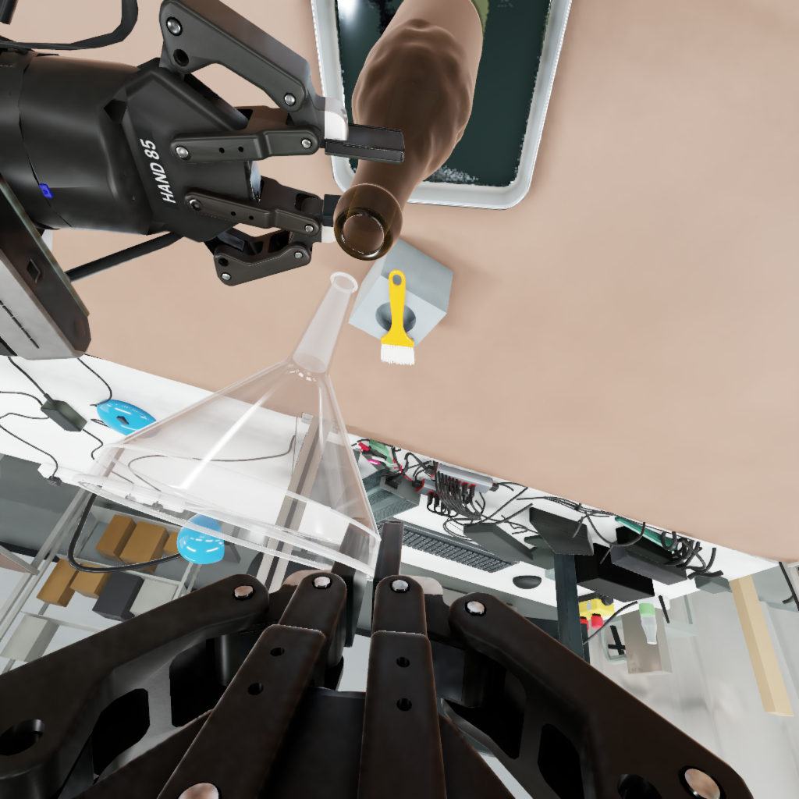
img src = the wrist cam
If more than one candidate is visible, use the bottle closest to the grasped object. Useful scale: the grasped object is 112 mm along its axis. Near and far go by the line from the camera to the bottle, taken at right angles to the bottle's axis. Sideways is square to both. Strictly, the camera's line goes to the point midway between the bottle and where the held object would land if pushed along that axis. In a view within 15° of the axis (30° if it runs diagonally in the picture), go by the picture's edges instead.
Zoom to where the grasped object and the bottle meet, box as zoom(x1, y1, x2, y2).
zoom(280, 180, 490, 390)
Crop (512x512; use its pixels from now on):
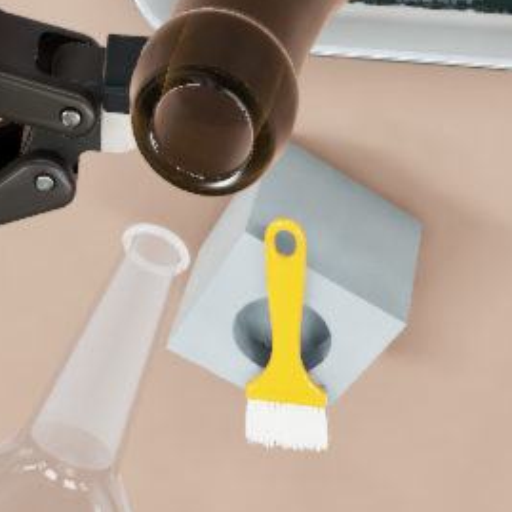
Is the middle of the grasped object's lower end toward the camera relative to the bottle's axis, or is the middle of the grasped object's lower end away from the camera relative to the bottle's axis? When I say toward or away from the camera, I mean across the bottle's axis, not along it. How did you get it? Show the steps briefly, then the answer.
Leading end at (157, 246), bottle at (201, 135)
Gap along the axis ≈ 31.3 mm
Pushed straight in, it lands at (196, 146)
Its miss has a component of 13.0 px away from the camera
Scale that way ≈ 4.38 px/mm
Offset = 13.0 / 4.38 = 3.0 mm
Answer: away
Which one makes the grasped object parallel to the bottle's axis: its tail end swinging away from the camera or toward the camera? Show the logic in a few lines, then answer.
If it were straight, the grasped object would be seen about 41° from end-on
It's seen about 53° from end-on
Its tail end leans 53 - 41 = 12° away from the camera, so its leading end points toward the camera
Answer: toward
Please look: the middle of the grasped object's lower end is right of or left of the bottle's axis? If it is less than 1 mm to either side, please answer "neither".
neither
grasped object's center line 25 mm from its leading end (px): (109, 358)
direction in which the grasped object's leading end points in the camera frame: [0.27, -0.86, 0.42]
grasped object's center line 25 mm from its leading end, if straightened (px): (121, 341)
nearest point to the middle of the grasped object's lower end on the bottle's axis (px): (163, 235)
